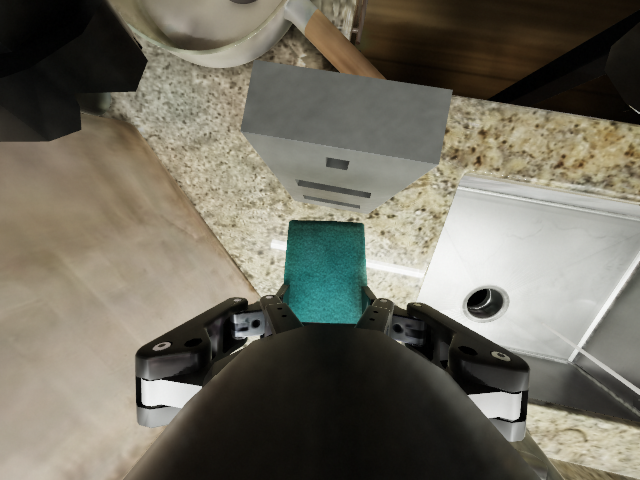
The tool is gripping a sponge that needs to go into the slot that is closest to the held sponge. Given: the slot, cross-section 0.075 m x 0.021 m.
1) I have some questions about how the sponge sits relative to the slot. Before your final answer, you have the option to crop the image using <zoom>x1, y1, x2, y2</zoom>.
<zoom>220, 150, 430, 360</zoom>
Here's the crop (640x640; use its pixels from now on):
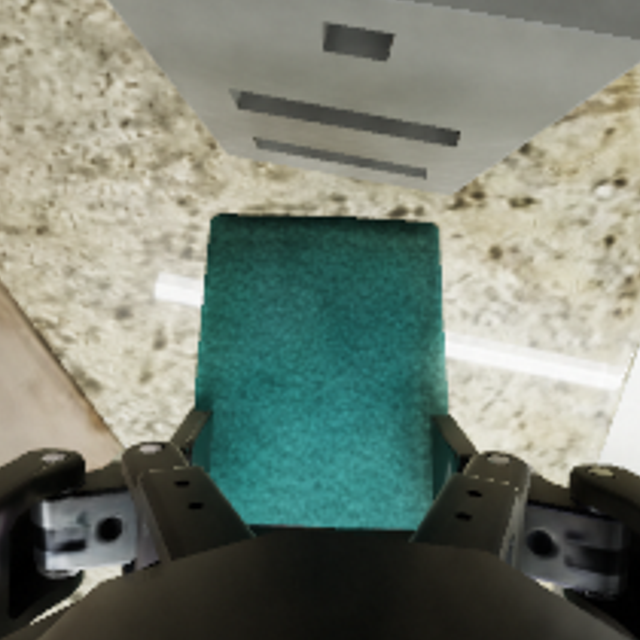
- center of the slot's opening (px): x=347, y=119
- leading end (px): x=327, y=224
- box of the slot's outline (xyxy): [229, 91, 460, 147]
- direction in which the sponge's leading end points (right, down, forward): [0.02, -0.96, 0.26]
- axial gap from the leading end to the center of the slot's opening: 34.1 mm
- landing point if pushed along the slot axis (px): x=346, y=119
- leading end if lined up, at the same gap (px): x=327, y=224
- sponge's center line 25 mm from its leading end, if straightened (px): x=312, y=301
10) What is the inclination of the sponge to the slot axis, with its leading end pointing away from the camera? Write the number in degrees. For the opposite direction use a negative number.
+15
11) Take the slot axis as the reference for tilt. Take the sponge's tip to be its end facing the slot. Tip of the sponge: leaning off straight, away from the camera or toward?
Away
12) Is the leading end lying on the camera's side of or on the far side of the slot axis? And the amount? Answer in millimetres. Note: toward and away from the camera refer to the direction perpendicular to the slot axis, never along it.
Hard to tell from this view: probably between 5.0 mm to the camera's side and 10.0 mm to the far side. I'd look again from closer, or from another side.
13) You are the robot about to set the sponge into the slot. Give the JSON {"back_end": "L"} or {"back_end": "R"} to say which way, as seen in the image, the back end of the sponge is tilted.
{"back_end": "R"}
